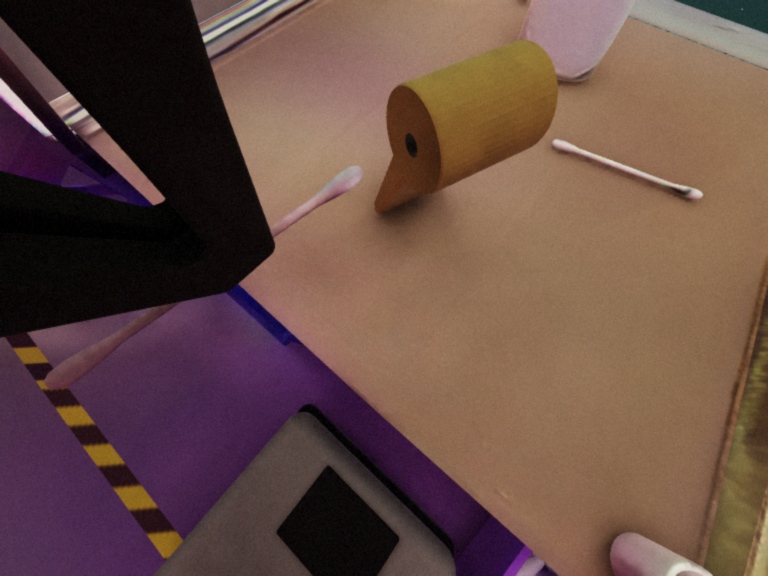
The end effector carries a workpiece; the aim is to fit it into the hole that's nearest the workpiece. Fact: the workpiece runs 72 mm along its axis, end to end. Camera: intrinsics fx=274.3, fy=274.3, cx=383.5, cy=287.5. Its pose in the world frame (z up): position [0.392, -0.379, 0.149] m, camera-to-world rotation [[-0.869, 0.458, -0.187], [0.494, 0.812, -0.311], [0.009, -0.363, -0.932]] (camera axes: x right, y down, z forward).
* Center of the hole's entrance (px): (411, 145)
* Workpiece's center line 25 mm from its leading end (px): (269, 234)
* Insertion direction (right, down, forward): [0.87, -0.46, 0.19]
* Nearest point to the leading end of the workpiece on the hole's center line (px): (352, 170)
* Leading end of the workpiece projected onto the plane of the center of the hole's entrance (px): (427, 141)
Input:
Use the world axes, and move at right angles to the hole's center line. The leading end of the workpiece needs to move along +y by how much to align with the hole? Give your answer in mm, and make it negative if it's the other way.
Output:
-6
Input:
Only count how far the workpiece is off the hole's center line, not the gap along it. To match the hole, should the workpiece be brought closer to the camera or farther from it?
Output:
Farther
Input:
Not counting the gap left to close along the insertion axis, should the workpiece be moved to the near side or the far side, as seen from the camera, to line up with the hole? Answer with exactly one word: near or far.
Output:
far
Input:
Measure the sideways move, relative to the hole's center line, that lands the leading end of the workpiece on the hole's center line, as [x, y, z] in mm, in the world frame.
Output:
[0.0, -6.3, -6.0]
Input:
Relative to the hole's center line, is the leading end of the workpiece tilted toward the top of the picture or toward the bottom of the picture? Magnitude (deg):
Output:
Up, 10°
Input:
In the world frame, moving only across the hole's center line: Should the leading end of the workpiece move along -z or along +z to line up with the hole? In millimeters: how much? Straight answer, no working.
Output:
-z, 6 mm
